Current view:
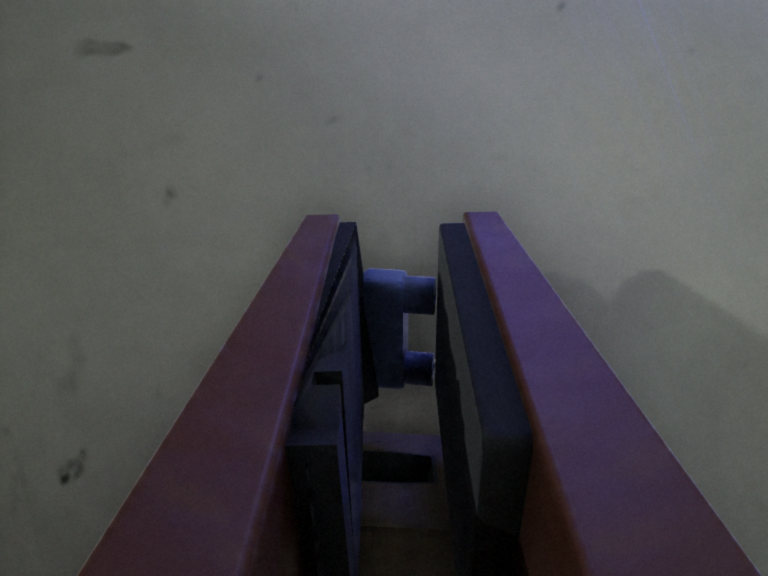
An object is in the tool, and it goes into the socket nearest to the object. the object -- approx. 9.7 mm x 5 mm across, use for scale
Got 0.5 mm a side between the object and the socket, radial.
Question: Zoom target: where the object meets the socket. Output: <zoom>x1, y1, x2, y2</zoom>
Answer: <zoom>240, 276, 540, 576</zoom>
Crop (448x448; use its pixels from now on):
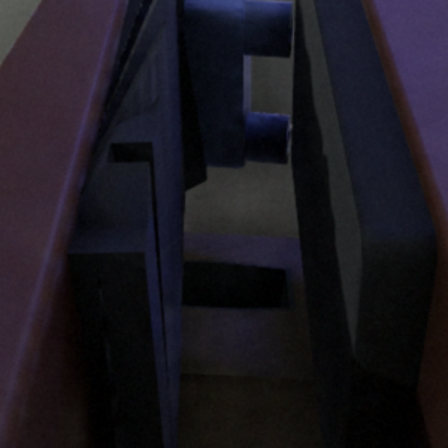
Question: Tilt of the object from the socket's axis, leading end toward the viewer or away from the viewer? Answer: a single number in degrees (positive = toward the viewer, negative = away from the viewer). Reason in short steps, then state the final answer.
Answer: If it were straight, the object would be seen about 58° from end-on
It's seen about 46° from end-on
Its tail end leans 58 - 46 = 12° toward the viewer, so its leading end points away from the viewer
So: -12
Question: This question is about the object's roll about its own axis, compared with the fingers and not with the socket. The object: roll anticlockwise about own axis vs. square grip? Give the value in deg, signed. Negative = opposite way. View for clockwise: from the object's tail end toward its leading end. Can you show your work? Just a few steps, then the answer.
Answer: Across its leading end, its midline runs from (190, 154) to (288, 162)
Square in the fingers, that would run from (189, 158) to (288, 157)
So it's rolled about 8° clockwise
So: -8
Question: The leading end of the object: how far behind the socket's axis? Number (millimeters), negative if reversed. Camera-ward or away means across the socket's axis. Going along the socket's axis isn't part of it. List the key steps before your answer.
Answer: Leading end at (238, 158), socket at (231, 285)
Gap along the axis ≈ 9.0 mm
Pushed straight in, it lands at (230, 233)
Its miss has a component of 51.0 px away from the viewer
Scale that way ≈ 6.74 px/mm
Offset = 51.0 / 6.74 = 7.6 mm
So: 7.6
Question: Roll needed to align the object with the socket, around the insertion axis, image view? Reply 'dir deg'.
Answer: ccw 10
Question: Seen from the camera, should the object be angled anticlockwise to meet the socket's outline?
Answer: Yes
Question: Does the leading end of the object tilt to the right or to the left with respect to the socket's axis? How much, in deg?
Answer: 5 degrees right
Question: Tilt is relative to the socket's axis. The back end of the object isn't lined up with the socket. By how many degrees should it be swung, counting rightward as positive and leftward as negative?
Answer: +5°
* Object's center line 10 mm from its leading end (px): (236, 77)
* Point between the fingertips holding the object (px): (242, 49)
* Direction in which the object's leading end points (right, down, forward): [0.03, 0.84, 0.54]
